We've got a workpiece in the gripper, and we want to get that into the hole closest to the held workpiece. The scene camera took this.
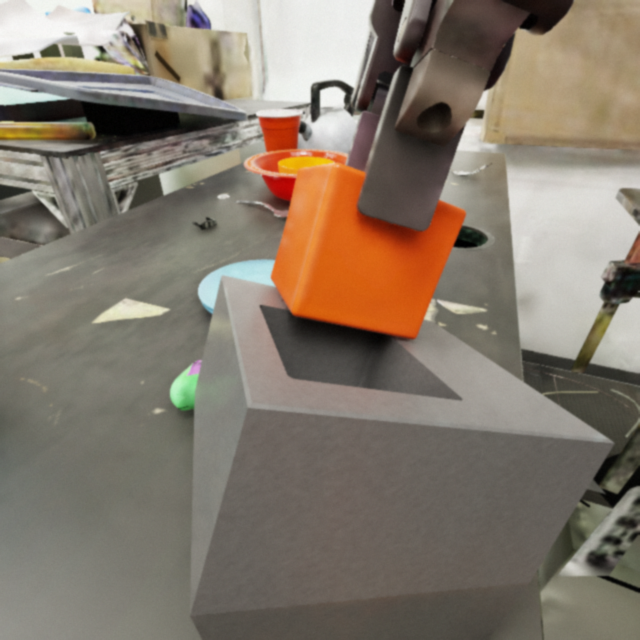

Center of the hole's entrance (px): x=348, y=346
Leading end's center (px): x=335, y=307
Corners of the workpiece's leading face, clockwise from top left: x=268, y=278, x=365, y=301, x=417, y=341, x=291, y=316
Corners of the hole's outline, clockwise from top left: x=257, y=303, x=383, y=329, x=465, y=401, x=288, y=378
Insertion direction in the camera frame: [-0.29, 0.92, 0.28]
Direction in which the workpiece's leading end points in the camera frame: [-0.28, 0.92, 0.27]
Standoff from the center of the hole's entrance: 0.7 mm
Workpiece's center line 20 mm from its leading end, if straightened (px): x=352, y=256
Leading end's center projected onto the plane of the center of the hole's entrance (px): x=335, y=309
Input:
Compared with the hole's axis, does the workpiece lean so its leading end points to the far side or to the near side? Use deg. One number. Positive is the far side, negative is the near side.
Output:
-1
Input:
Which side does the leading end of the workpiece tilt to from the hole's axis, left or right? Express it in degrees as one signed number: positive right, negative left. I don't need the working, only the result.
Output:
0
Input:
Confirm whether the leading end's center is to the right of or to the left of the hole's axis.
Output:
Left
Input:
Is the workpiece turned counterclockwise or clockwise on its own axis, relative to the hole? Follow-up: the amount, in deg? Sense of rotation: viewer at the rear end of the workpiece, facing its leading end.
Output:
1° clockwise
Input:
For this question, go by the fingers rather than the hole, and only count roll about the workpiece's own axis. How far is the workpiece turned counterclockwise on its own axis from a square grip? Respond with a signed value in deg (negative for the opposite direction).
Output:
12
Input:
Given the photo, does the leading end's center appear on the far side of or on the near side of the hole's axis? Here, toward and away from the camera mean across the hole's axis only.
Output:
Far side
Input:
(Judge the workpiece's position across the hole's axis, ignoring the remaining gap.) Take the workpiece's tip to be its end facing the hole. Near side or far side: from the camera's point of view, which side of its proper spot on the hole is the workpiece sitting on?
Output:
Far side
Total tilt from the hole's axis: 1°
